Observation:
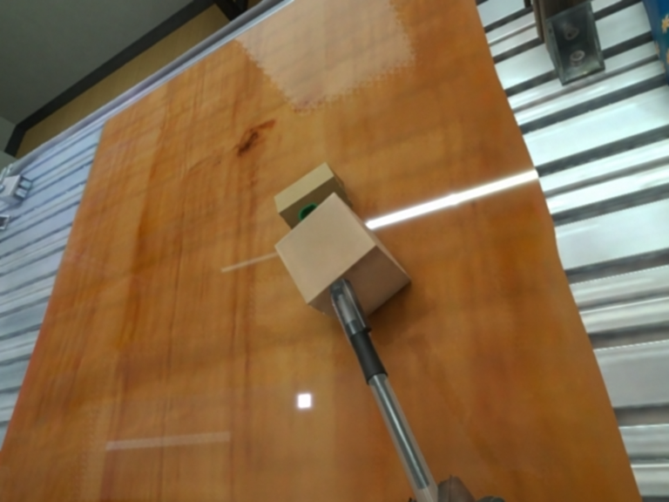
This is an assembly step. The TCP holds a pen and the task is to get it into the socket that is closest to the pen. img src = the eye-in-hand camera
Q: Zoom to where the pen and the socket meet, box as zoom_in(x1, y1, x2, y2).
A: zoom_in(280, 180, 480, 380)
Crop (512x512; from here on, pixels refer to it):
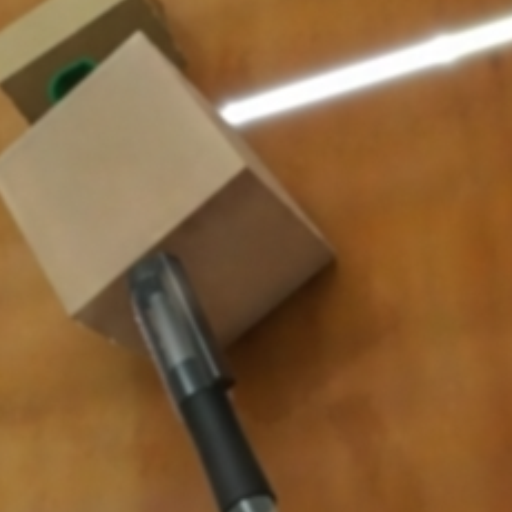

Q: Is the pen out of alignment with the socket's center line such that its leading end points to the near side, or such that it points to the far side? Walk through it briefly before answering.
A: Leading end at (150, 269)
50 mm back along its center line: (224, 438)
If it were straight, that would be at (207, 413)
The difference has a component of 33.6 px to the far side
At about 3.52 px/mm, that's 33.6 / 3.52 = 9.5 mm
Its tail end leans asin(9.5 / 50) = 11° that way, so its leading end points to the near side
Answer: Near side

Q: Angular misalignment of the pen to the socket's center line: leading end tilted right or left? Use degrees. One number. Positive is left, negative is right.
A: 2
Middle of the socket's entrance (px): (77, 86)
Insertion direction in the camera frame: [-0.22, -0.50, 0.84]
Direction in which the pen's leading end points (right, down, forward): [-0.30, -0.63, 0.72]
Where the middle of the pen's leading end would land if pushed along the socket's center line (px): (78, 87)
